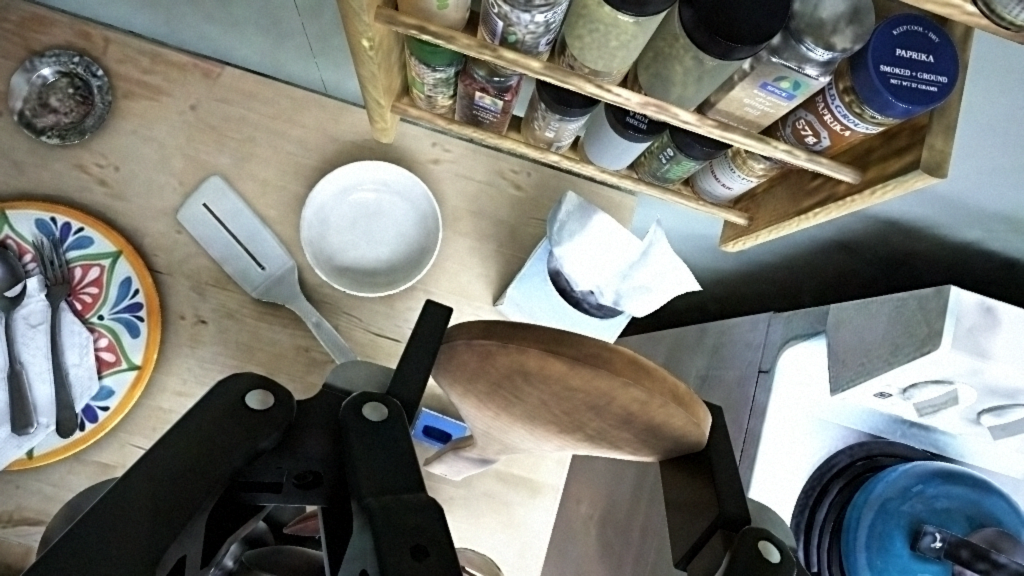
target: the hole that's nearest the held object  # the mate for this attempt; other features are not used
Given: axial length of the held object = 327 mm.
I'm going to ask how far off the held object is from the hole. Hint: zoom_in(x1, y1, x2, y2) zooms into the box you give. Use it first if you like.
zoom_in(370, 410, 500, 540)
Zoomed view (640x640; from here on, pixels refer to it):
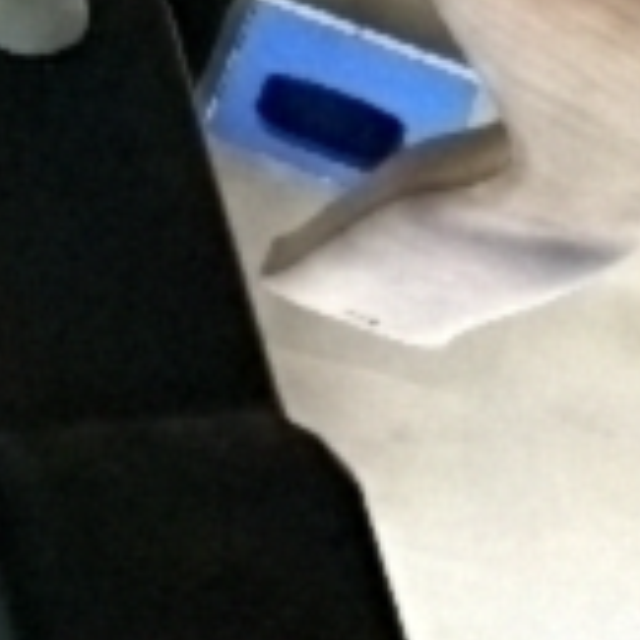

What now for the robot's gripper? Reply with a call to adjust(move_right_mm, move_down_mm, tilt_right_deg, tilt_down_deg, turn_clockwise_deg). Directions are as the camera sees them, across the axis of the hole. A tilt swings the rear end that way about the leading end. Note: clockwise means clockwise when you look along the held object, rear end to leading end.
adjust(0.6, 0.3, -5, 12, 0)
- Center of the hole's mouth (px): (329, 123)
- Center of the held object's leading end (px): (352, 293)
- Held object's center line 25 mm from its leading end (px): (373, 281)
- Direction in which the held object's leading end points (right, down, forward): [-0.21, 0.33, 0.92]

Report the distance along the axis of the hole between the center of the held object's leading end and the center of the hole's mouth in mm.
Can't tell exactly when looking along the axis: roughly 222 to 289 mm. A side view would settle it.
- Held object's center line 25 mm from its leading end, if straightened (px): (356, 323)
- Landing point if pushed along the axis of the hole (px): (326, 121)
